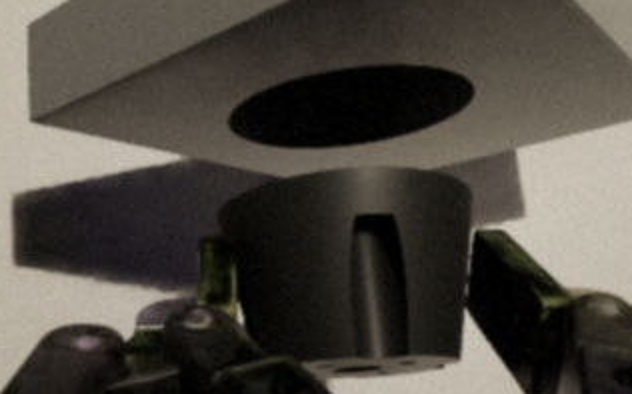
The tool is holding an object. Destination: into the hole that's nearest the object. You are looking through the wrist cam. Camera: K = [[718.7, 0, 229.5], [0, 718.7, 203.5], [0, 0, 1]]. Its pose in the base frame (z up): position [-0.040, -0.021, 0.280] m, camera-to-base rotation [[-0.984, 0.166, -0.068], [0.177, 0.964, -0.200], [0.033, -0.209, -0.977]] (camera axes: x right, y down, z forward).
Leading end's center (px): (341, 214)
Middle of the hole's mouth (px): (348, 113)
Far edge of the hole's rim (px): (350, 145)
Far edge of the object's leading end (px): (346, 247)
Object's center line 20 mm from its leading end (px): (350, 293)
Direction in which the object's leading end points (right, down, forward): [-0.05, -0.94, 0.33]
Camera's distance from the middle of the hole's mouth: 19.6 cm
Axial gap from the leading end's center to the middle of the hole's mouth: 28.7 mm
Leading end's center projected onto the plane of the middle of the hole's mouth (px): (329, 105)

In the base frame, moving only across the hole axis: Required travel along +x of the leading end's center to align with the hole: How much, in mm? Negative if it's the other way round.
-6.3

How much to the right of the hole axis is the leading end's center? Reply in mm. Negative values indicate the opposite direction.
-4.6

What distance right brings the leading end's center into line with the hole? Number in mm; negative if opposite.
4.6

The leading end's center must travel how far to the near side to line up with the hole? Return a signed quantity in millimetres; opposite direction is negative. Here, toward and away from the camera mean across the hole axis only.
-8.4

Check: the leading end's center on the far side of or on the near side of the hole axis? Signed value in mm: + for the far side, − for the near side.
-8.4

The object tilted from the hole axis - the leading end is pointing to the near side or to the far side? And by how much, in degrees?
7.6 degrees to the far side

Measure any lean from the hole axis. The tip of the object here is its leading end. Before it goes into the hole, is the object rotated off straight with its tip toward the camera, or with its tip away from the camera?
It's rotated with its tip away from the camera.

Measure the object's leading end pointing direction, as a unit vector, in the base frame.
[-0.13, -0.98, -0.13]

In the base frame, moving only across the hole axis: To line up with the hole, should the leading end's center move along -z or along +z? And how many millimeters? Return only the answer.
7.3 mm -z

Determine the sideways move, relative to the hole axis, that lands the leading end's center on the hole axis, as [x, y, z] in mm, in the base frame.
[-6.3, 0.6, -7.3]
